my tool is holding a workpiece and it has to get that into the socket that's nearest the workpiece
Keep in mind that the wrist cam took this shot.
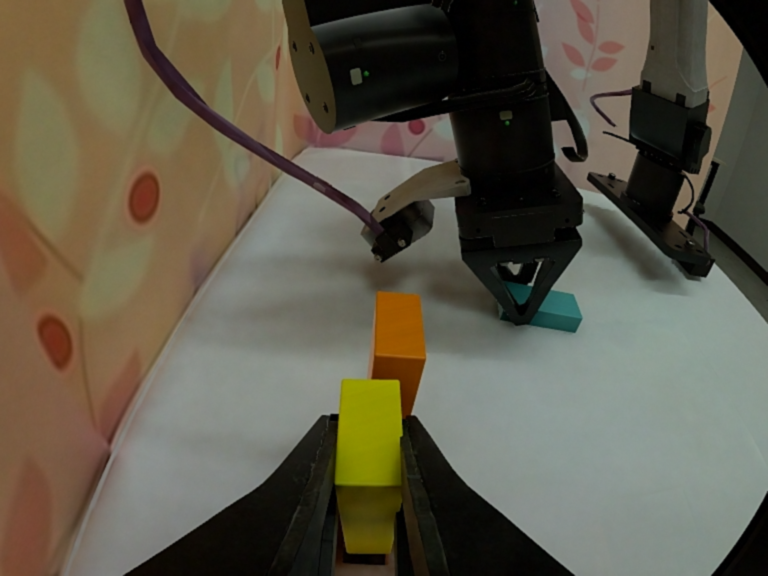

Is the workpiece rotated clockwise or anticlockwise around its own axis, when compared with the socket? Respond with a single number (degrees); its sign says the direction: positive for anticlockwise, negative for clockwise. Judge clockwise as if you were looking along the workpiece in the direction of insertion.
+2
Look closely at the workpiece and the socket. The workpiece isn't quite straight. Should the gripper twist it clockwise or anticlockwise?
clockwise
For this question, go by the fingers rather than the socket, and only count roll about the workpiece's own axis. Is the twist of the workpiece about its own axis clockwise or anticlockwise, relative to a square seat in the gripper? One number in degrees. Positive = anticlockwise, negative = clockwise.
+1
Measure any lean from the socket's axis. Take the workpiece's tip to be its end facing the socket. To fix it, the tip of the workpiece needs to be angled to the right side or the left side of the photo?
It needs to be angled to the left side.
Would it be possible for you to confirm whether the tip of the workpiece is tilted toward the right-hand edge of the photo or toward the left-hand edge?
It is tilted toward the right-hand edge.
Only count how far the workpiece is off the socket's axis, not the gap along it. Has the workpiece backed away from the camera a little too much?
Yes
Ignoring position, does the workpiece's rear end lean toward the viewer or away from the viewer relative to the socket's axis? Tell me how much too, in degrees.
0 degrees
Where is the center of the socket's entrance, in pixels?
[367, 524]
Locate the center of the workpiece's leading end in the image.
[368, 515]
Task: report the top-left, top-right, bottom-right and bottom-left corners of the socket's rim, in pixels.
[347, 486], [389, 488], [388, 565], [342, 562]
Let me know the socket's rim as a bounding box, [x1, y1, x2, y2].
[342, 486, 389, 565]
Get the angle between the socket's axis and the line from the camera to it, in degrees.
18 degrees
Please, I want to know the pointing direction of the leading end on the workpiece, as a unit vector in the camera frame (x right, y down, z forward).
[-0.04, 0.81, 0.59]
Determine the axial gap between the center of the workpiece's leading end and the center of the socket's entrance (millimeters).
3 mm
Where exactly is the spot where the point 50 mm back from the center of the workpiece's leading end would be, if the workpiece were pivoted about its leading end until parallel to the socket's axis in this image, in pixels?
[383, 450]
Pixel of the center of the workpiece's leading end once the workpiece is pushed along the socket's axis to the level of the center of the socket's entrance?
[368, 518]
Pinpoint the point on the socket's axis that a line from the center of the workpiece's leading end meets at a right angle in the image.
[367, 522]
